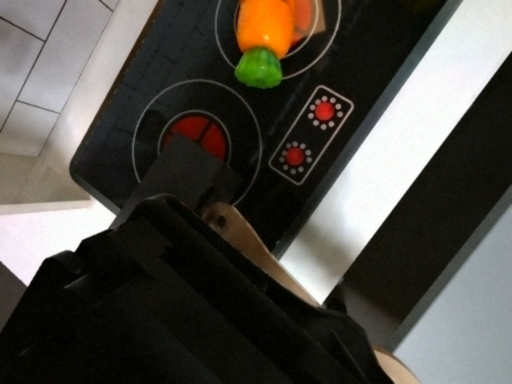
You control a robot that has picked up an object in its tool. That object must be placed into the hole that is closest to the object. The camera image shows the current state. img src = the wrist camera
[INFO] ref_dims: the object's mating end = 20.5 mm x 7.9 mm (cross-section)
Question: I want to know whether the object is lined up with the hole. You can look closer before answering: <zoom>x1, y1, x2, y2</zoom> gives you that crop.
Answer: <zoom>150, 140, 300, 290</zoom>
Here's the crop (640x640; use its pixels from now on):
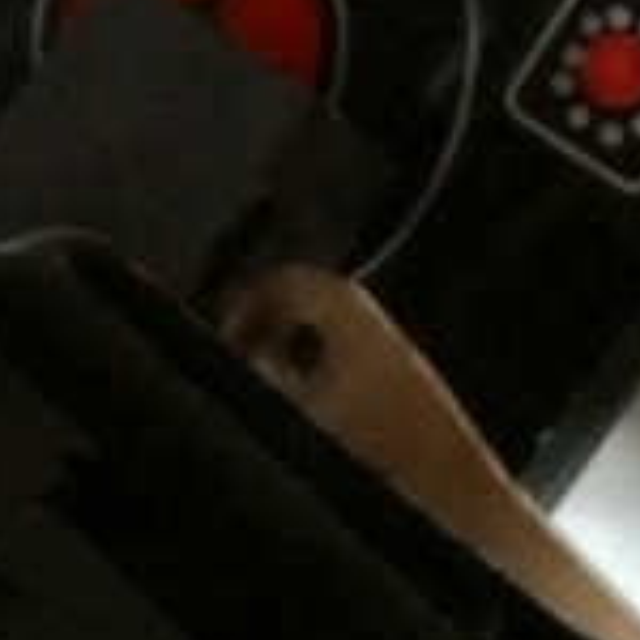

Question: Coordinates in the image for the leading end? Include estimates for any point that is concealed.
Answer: [253, 291]

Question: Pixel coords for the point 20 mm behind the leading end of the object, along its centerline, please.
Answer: [355, 404]

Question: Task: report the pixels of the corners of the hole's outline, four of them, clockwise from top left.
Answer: [259, 197], [280, 206], [188, 339], [162, 338]

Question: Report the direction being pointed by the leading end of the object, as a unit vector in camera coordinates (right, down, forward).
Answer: [-0.68, -0.70, 0.22]

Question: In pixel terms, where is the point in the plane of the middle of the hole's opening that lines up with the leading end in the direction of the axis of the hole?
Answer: [222, 269]

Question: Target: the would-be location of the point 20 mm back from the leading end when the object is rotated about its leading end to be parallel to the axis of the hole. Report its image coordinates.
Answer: [376, 381]

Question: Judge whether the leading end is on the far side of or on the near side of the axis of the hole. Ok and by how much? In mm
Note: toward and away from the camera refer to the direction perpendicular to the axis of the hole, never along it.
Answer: 0 mm

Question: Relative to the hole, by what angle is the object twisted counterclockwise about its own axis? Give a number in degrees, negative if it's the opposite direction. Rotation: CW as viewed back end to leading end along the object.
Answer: 1

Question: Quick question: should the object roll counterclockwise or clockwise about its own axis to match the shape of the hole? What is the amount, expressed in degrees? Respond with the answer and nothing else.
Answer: 1° clockwise

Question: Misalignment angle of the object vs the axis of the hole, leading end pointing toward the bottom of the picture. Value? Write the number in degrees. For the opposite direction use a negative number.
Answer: -11

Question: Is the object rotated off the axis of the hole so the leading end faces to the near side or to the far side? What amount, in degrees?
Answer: 1° to the far side
